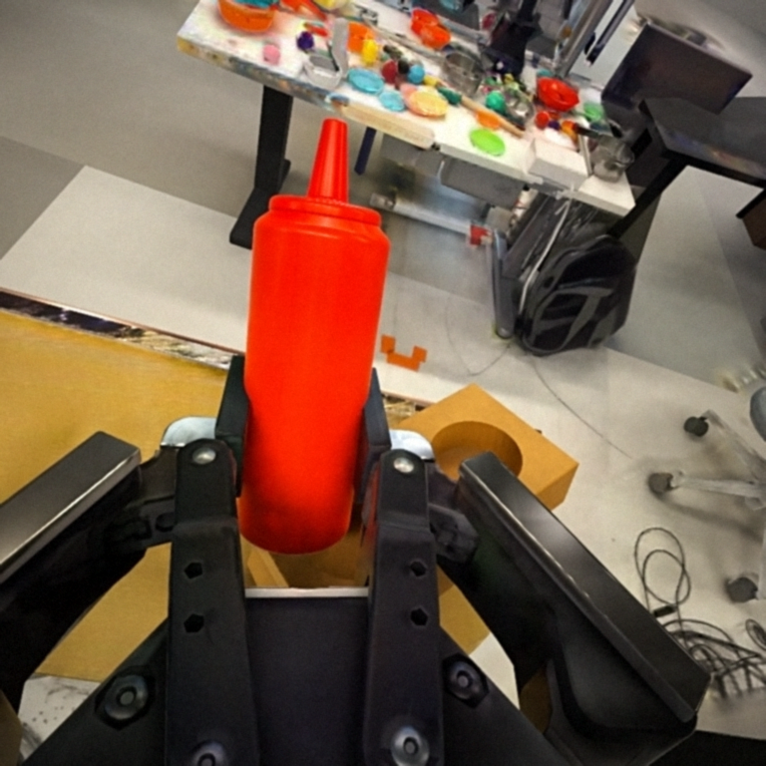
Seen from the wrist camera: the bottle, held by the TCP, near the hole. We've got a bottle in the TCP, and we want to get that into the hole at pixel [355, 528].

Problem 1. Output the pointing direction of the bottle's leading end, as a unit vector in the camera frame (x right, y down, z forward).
[-0.14, 0.96, 0.26]

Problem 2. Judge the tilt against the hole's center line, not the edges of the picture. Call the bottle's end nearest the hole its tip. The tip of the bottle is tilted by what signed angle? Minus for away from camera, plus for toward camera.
+24.2°

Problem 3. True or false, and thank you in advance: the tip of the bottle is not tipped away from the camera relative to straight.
True

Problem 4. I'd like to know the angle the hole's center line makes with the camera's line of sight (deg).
32.1°

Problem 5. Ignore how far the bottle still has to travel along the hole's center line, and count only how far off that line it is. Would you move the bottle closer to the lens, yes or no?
No

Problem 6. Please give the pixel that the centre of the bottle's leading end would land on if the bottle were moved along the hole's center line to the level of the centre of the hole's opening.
[298, 550]

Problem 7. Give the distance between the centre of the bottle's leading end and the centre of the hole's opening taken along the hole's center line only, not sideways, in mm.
15 mm

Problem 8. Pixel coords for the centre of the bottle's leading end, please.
[292, 524]

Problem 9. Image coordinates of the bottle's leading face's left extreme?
[235, 523]

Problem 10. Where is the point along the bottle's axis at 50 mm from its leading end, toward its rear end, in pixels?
[309, 364]

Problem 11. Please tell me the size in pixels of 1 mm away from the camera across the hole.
2.6

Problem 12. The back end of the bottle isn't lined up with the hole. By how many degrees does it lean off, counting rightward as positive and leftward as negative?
+13.6°

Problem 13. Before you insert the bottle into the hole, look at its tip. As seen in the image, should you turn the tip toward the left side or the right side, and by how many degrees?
The right side, 13.6 degrees
